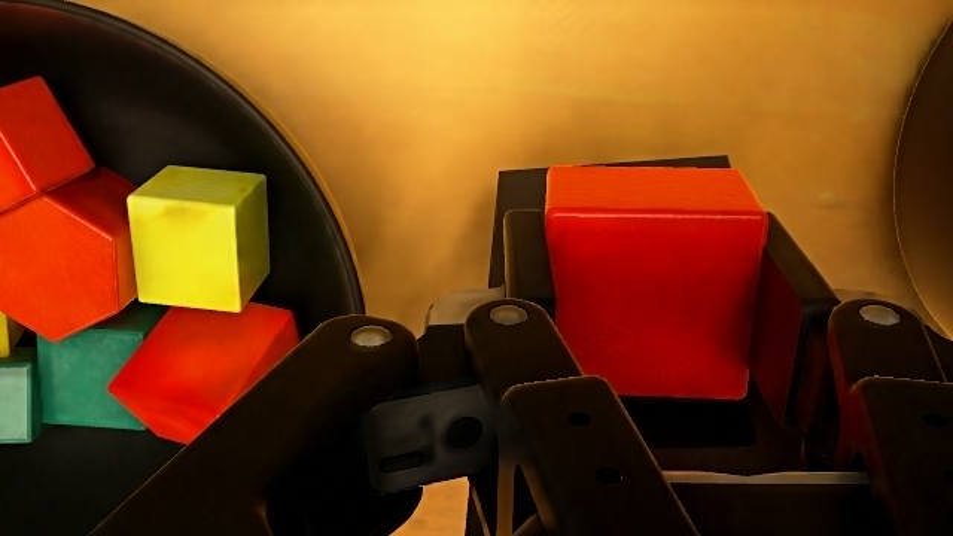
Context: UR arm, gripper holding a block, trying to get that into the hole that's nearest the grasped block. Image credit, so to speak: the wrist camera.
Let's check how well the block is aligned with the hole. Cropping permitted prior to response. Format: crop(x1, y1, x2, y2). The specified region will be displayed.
crop(470, 60, 910, 500)
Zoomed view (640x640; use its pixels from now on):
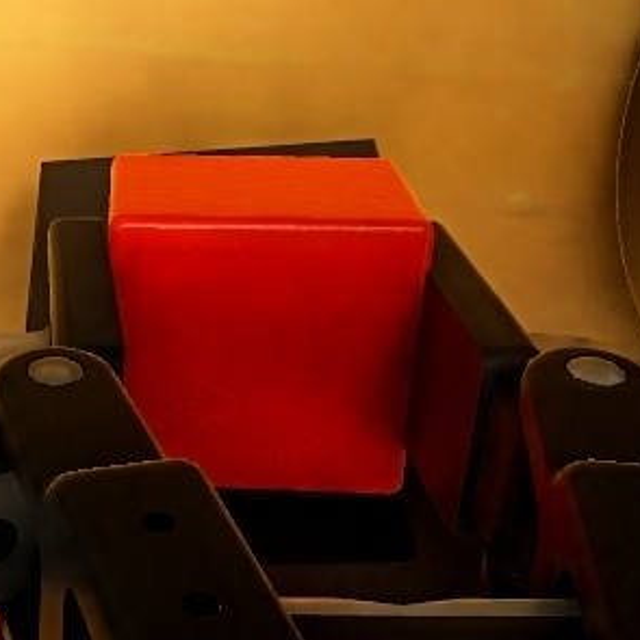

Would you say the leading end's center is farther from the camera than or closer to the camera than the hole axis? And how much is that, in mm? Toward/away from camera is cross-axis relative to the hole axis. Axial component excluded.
0 mm

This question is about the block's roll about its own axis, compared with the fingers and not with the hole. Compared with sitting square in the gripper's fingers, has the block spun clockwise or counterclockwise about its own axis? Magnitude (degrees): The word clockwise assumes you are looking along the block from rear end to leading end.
Clockwise, 4.2°

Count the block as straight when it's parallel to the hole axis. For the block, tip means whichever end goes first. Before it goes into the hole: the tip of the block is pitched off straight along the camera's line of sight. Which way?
Toward the lens

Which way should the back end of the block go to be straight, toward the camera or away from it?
Toward the camera, by 15.9°.

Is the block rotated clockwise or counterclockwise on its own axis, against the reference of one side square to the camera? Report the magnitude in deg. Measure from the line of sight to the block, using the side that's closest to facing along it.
Counterclockwise, 6.4°

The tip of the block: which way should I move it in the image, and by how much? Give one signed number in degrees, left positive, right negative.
-4.6°

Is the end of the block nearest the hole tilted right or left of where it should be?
left

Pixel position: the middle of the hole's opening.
(239, 476)

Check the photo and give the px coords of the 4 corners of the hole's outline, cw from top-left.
(88, 404), (381, 391), (419, 561), (82, 570)

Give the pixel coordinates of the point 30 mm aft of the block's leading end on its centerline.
(258, 226)

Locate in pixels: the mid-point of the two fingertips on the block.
(241, 285)

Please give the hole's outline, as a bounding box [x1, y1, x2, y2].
[82, 391, 419, 570]

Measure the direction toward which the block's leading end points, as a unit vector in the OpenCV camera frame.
[0.01, 0.92, 0.40]

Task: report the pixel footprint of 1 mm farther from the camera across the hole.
5.5

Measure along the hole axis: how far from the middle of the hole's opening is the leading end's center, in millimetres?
7 mm

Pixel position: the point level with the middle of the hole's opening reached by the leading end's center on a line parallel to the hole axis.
(243, 477)

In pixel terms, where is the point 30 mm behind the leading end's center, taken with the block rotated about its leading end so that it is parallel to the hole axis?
(239, 259)
